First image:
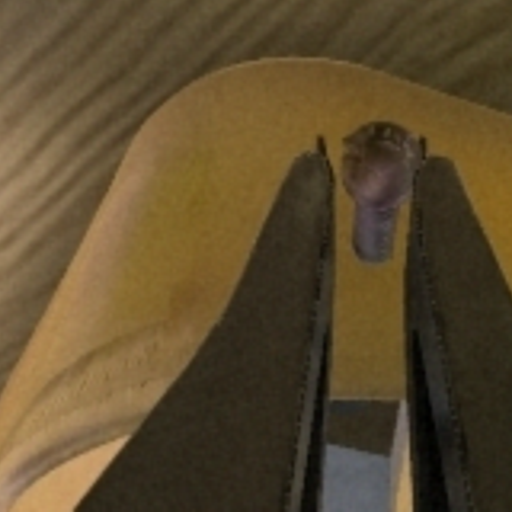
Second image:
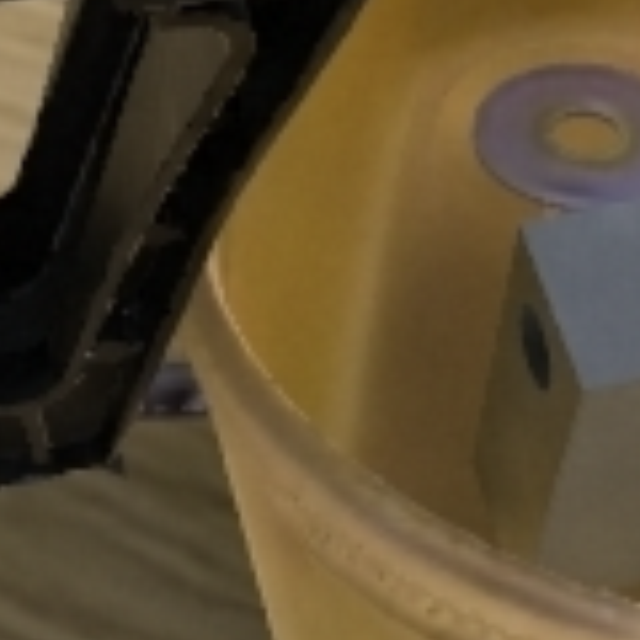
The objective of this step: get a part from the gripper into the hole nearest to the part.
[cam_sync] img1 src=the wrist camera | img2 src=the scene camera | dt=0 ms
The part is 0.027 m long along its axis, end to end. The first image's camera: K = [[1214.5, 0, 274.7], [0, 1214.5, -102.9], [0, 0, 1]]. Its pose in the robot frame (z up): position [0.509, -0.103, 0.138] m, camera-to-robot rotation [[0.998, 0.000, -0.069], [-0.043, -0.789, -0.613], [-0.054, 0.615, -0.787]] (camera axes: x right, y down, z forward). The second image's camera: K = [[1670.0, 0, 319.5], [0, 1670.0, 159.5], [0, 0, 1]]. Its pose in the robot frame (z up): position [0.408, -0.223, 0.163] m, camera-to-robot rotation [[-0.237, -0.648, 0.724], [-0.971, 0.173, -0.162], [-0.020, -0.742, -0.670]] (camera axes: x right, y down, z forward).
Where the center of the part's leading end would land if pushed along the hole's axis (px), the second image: (520, 328)
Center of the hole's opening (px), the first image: (343, 386)
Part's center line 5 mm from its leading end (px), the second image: (165, 390)
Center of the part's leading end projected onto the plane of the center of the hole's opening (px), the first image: (371, 376)
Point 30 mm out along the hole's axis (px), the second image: (224, 408)
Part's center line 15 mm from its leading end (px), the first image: (373, 197)
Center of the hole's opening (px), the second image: (534, 346)
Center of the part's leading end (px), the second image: (217, 388)
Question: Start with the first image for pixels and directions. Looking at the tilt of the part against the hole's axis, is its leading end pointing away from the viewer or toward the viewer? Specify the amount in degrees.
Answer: Away, 12 degrees
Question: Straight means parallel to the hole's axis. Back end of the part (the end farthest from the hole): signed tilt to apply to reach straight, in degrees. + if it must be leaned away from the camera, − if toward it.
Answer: 12°
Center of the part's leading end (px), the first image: (372, 249)
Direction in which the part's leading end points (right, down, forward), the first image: [0.05, 0.64, 0.77]
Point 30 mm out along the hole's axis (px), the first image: (341, 260)
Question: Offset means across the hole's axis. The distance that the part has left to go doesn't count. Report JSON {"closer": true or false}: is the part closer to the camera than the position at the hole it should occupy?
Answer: {"closer": false}
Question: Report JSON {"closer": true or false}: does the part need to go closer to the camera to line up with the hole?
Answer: {"closer": true}
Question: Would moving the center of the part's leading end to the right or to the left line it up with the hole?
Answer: Left
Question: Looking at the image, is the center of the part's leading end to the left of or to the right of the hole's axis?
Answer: Right
